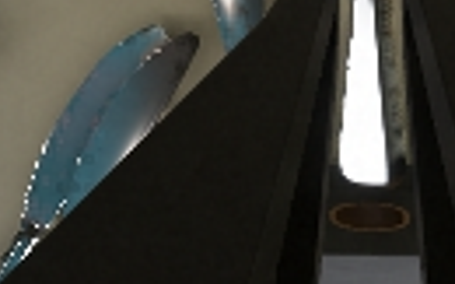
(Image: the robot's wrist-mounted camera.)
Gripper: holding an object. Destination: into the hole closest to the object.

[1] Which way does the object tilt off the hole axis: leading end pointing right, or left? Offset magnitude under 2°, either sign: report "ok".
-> ok
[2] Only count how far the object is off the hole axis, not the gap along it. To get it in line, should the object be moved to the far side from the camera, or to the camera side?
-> To the camera side, 4 mm.
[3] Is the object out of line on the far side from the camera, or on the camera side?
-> On the far side from the camera, 4 mm.
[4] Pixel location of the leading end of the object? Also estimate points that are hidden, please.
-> (371, 185)
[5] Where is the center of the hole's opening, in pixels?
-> (369, 216)
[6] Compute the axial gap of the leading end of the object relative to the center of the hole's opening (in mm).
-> 8 mm
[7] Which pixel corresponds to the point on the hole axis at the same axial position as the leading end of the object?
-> (369, 205)
